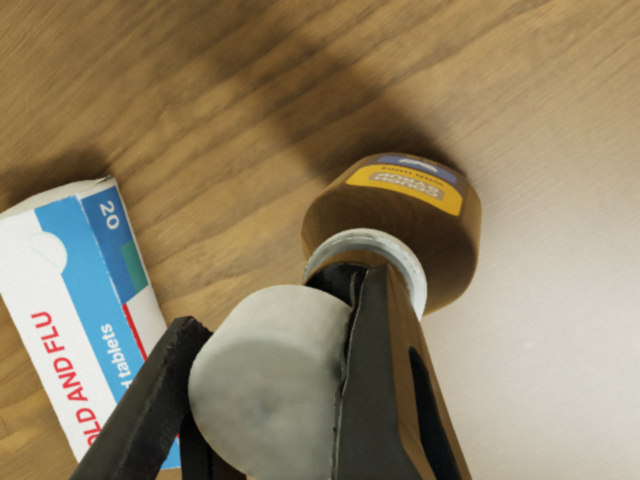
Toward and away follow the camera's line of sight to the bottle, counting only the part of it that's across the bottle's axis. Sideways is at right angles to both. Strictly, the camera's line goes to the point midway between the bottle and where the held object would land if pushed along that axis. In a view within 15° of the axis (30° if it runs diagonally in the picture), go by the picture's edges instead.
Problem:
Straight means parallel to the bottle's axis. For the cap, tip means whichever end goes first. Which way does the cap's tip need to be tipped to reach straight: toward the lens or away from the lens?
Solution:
Away from the lens, by 5°.

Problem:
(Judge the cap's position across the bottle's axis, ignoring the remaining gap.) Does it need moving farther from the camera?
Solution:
Yes.

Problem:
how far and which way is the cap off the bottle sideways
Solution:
4 mm left

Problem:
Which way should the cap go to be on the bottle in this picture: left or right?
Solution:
right
